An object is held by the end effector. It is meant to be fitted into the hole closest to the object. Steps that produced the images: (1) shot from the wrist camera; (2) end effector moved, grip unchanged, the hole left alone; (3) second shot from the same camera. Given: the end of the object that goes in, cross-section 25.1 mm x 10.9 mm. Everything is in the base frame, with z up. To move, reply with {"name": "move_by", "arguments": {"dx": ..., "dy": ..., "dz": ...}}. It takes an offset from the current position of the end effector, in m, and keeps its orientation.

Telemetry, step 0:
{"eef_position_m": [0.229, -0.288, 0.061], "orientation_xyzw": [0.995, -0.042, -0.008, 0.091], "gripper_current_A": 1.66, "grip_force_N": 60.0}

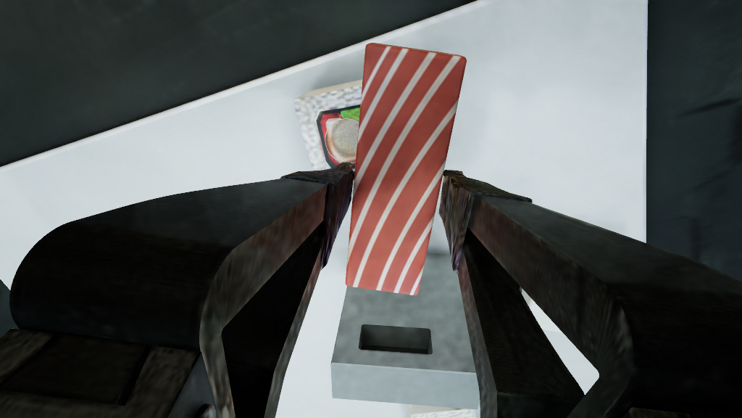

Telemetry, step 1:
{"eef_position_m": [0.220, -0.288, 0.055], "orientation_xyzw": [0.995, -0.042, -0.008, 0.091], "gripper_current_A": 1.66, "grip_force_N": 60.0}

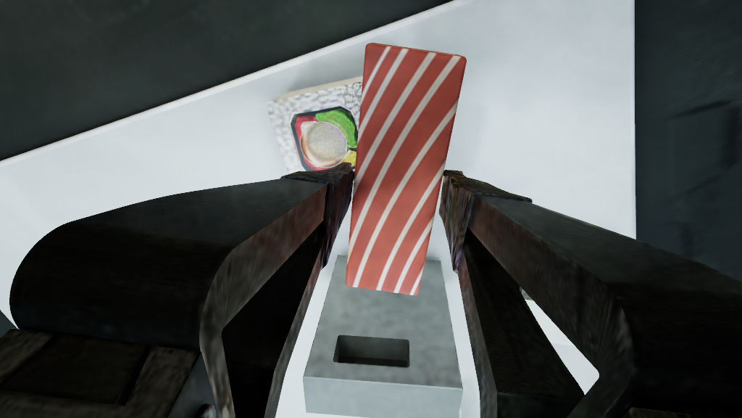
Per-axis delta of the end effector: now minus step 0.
[-0.009, 0.000, -0.006]

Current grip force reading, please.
60.0 N

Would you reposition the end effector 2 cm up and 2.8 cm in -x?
{"name": "move_by", "arguments": {"dx": -0.028, "dy": 0.000, "dz": 0.020}}
